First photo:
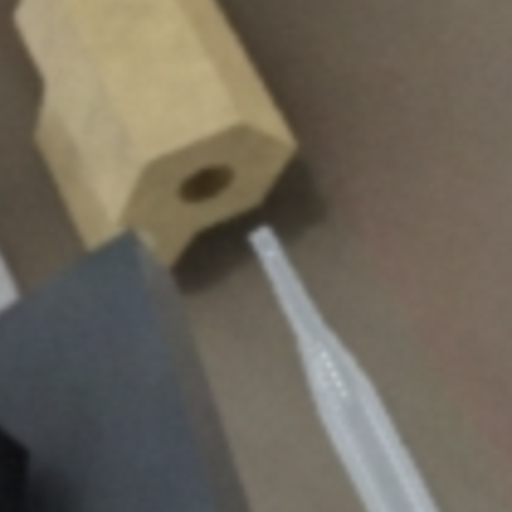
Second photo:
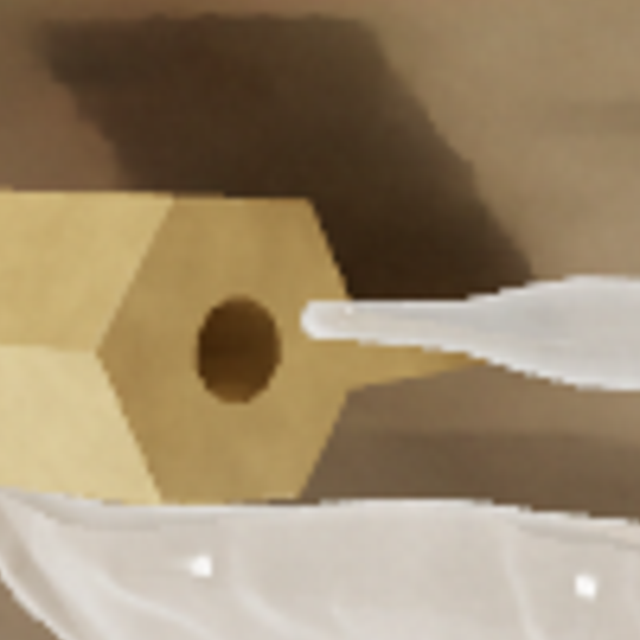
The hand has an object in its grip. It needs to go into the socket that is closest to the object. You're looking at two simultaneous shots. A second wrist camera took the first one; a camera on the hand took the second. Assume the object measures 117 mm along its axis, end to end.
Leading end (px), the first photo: (260, 234)
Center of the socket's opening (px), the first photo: (205, 184)
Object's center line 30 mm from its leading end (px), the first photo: (360, 430)
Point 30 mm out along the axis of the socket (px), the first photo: (300, 369)
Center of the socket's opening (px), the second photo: (238, 350)
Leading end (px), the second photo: (317, 318)
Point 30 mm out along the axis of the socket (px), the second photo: (533, 372)
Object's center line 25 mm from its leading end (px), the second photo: (578, 331)
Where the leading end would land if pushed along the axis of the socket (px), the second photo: (222, 312)
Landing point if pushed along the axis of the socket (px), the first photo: (228, 174)
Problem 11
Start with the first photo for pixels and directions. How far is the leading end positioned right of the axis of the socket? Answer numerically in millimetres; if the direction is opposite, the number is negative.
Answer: 3
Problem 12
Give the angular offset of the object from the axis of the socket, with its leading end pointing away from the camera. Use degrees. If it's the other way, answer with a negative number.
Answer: -1
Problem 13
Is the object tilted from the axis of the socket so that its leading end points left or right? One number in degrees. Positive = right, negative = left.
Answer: 0
